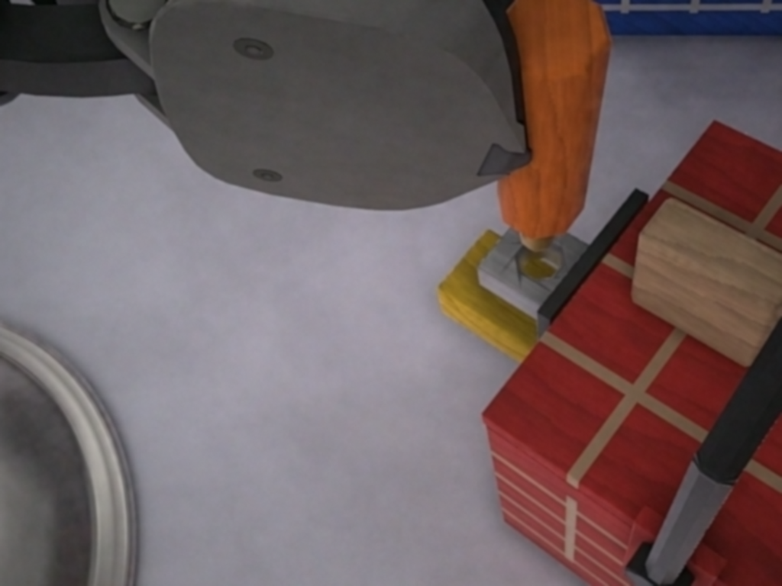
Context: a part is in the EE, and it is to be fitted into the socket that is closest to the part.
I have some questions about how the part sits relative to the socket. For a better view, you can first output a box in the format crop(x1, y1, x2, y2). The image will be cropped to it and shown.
crop(390, 70, 660, 340)
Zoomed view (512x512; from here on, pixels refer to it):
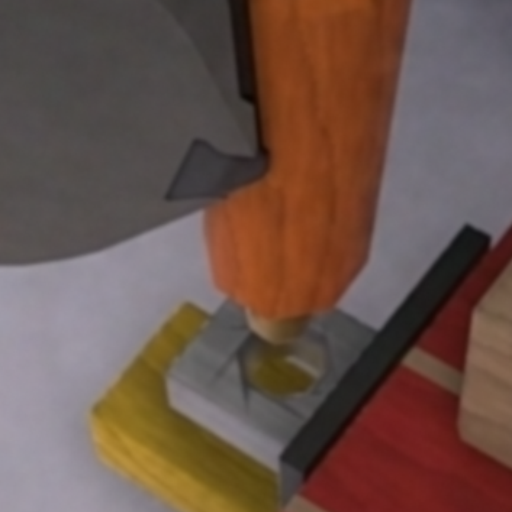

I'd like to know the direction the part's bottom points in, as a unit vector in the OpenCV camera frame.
[0.11, 0.38, 0.92]

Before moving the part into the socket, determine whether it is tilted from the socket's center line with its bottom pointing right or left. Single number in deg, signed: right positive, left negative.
-3

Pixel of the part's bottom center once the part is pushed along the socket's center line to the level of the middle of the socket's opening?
(281, 391)

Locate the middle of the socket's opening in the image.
(283, 359)

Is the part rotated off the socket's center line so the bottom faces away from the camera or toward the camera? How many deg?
Away, 6°

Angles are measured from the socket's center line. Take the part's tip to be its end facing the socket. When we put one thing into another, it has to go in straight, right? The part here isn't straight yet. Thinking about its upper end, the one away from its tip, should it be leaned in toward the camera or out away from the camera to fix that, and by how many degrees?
Out away from the camera, 6 degrees.

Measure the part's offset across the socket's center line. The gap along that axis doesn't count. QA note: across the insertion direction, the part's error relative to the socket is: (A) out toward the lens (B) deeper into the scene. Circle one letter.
A

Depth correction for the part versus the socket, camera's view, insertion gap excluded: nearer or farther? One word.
farther

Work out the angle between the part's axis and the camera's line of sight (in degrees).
26°

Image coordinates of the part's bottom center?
(278, 329)

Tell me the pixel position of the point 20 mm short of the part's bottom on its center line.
(286, 224)

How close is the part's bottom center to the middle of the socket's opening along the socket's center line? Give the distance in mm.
12 mm

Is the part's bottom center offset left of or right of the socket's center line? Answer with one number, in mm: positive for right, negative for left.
0

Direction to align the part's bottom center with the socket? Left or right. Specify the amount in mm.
0 mm
